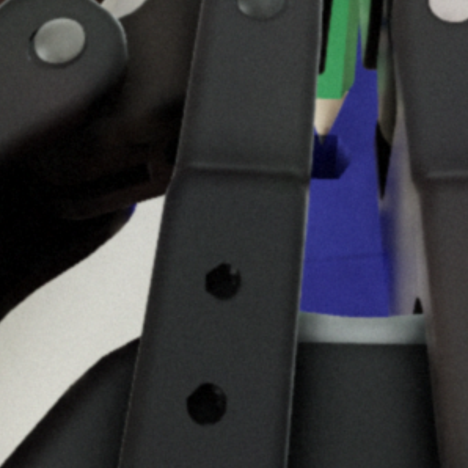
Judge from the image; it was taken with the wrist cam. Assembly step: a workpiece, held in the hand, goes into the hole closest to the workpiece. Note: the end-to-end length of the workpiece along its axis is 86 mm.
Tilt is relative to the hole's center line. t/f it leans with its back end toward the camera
false
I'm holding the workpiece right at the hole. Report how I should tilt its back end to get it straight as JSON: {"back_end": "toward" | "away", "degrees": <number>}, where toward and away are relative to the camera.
{"back_end": "toward", "degrees": 9}
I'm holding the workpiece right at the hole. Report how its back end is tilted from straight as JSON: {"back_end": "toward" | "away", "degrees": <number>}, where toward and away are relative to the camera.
{"back_end": "away", "degrees": 9}
